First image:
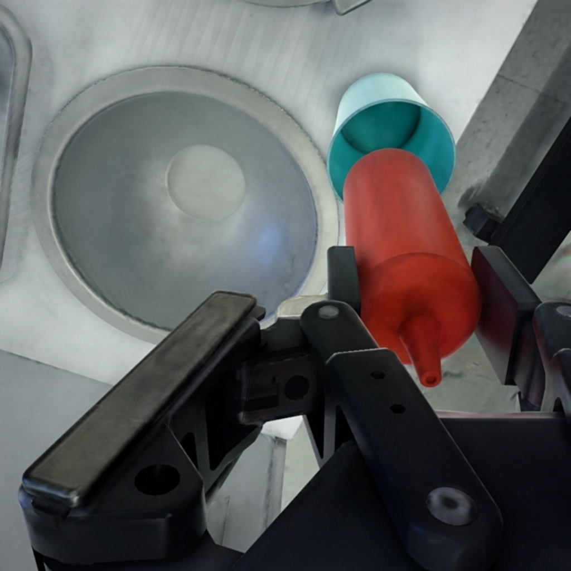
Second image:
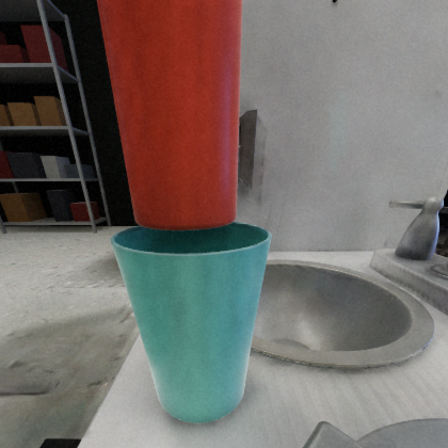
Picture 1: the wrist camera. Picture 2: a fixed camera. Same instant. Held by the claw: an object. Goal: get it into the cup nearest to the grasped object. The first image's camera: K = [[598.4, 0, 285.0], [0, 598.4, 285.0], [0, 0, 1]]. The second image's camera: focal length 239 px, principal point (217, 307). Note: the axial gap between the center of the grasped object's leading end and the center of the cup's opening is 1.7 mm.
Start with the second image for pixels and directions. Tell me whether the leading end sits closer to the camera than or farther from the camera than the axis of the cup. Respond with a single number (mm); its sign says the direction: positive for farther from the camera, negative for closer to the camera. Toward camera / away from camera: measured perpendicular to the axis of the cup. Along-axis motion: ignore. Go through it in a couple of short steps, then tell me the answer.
The second image: leading end at (186, 221), cup at (193, 232)
The first image: leading end at (387, 189), cup at (390, 163)
Let g be the gap along the axis, d the offset away from the second image's camera, and s the offset to the right in the second image
s ≈ -1.8 mm
In the second image it looks 3.6 mm out along the axis: 0.98 g + 0.2 d = 3.6
In the first image it looks 9.3 mm out along the axis: 0.35 g + 0.79 d - 0.5 s = 9.3
Solving: g = 1.7 mm, d = 9.9 mm
=> 9.9
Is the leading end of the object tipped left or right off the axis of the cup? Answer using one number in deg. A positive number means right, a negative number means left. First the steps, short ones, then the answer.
Leading end at (186, 221)
50 mm back along its center line: (172, 9)
If it were straight, that would be at (173, 9)
The difference has a component of 1.2 px left
At about 4.1 px/mm, that's 1.2 / 4.1 = 0.3 mm
Its back end leans asin(0.3 / 50) = 0° that way
=> 0
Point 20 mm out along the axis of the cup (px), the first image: (395, 183)
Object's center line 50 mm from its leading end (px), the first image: (401, 250)
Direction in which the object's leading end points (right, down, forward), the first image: [0.06, -0.52, 0.85]
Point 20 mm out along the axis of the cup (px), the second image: (189, 158)
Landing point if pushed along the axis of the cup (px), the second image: (187, 226)
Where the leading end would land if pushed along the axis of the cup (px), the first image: (387, 188)
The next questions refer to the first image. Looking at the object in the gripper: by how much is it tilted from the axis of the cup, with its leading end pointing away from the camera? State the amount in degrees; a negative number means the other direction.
0
